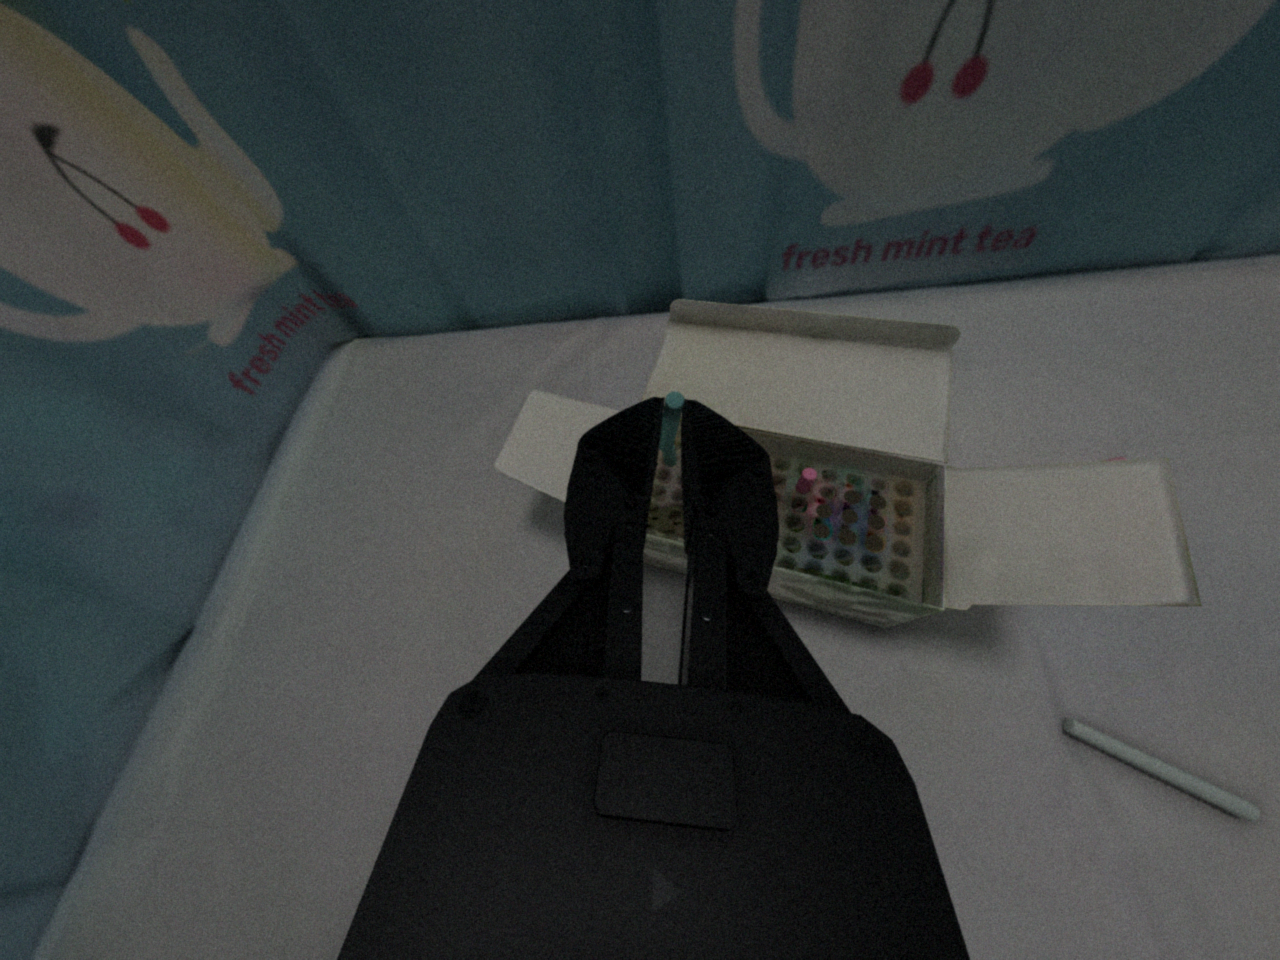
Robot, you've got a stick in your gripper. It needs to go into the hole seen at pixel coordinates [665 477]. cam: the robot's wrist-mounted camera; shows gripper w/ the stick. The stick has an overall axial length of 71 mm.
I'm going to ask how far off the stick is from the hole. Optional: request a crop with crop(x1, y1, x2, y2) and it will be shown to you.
crop(610, 400, 710, 500)
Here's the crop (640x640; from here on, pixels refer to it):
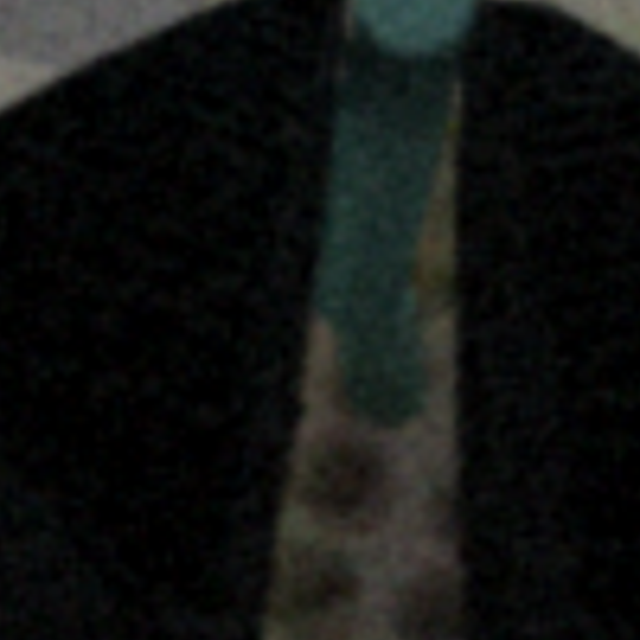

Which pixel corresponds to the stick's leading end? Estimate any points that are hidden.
(358, 290)

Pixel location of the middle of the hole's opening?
(355, 496)

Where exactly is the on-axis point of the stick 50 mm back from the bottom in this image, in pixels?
(394, 105)

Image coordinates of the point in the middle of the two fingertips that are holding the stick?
(405, 39)

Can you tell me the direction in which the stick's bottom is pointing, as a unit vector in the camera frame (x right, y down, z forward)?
[0.01, 0.18, 0.98]

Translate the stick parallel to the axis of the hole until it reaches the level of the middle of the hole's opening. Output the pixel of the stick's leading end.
(383, 429)

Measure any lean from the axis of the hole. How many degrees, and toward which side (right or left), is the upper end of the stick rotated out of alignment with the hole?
5° to the right

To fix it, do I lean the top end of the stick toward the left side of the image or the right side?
Left side

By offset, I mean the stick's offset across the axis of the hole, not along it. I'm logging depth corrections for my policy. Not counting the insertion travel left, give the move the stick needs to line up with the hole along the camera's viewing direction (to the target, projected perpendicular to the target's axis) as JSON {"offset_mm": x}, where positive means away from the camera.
{"offset_mm": -6.8}

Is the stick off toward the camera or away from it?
away

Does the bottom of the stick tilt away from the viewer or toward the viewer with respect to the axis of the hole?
away
